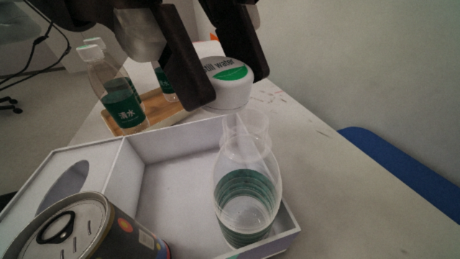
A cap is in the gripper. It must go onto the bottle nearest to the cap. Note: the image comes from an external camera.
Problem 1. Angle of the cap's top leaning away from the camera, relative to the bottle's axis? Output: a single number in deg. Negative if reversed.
-7
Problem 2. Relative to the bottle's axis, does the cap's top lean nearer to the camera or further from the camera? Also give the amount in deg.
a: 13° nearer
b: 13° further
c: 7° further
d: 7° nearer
d
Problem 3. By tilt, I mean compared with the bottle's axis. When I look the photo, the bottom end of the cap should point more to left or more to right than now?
right
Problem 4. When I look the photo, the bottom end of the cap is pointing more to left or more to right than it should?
left
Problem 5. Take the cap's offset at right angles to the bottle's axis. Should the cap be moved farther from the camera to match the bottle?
No
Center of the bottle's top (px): (245, 119)
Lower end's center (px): (221, 95)
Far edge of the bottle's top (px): (243, 106)
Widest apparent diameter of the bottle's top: 48 px
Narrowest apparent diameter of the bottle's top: 29 px
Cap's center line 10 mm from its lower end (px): (222, 79)
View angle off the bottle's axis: 52°
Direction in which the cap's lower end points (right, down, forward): [-0.13, 0.67, 0.73]
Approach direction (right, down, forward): [0.06, 0.75, 0.66]
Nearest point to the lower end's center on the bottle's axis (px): (245, 106)
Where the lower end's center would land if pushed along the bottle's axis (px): (222, 107)
